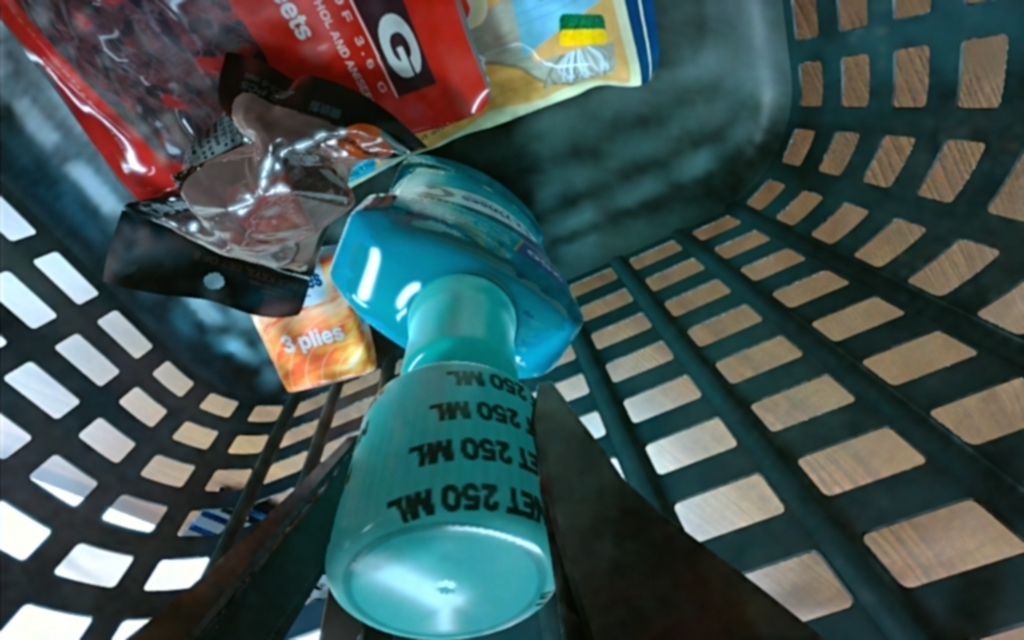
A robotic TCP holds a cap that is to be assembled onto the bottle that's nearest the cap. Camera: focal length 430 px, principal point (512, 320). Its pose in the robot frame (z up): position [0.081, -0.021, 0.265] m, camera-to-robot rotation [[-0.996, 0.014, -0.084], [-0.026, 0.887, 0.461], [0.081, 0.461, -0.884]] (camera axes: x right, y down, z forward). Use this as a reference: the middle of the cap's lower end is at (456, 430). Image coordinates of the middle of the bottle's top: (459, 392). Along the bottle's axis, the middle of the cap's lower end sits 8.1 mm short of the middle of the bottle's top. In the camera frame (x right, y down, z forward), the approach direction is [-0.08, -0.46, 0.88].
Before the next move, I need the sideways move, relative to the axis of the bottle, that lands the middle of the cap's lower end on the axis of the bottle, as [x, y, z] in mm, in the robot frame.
[-0.4, -2.6, 0.0]
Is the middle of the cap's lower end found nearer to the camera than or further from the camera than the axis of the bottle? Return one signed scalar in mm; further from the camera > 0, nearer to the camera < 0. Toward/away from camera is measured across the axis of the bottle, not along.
+2.6
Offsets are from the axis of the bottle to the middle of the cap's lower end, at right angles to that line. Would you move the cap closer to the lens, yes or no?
Yes
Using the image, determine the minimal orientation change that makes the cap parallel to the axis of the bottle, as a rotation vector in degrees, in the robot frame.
[2, -1, 0]
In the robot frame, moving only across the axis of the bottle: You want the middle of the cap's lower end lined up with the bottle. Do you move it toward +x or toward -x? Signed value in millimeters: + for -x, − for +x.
+0.4
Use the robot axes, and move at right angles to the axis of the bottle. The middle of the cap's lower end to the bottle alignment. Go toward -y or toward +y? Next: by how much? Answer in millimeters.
2.6 mm -y
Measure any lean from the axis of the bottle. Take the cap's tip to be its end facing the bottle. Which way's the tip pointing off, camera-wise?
Toward the camera.
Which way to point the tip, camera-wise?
Away from the camera.
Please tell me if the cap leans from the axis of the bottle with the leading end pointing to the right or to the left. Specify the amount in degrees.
0.7° right
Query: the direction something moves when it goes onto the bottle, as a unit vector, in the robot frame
[0.00, 0.00, -1.00]
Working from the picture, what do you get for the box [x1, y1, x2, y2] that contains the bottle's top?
[398, 340, 519, 438]
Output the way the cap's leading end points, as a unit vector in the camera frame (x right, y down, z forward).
[-0.06, -0.49, 0.87]
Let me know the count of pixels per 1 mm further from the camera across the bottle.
4.0
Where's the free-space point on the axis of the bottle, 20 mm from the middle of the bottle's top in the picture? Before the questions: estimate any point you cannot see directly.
(456, 469)
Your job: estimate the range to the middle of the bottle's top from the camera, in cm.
8.8 cm
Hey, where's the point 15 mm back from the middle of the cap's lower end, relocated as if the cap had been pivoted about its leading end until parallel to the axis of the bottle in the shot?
(453, 496)
